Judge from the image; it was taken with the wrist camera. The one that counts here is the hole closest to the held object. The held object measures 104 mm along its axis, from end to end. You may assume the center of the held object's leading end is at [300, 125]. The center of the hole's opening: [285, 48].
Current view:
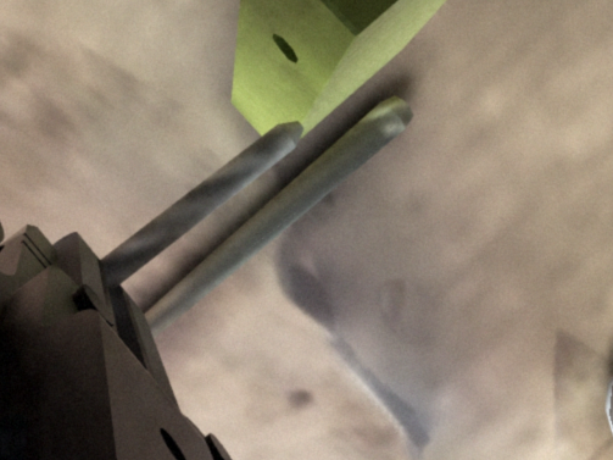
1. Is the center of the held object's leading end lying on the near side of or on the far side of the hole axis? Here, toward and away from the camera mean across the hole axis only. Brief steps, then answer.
Leading end at [300, 125], hole at [285, 48]
Gap along the axis ≈ 5.0 mm
Pushed straight in, it lands at [322, 106]
Its miss has a component of 9.9 px to the far side
Scale that way ≈ 1.7 px/mm
Offset = 9.9 / 1.7 = 5.8 mm
So: far side
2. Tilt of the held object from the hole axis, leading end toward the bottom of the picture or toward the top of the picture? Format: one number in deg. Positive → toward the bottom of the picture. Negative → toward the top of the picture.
+4
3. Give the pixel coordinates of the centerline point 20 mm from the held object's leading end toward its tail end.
[206, 197]
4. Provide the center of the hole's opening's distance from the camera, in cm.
10.7 cm
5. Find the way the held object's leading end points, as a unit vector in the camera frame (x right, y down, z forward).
[0.79, -0.61, 0.06]
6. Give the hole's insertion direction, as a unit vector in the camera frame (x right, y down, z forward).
[0.75, -0.66, 0.05]
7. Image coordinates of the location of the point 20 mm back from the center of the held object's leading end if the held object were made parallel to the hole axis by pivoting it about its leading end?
[211, 203]
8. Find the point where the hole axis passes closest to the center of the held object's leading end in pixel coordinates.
[261, 68]
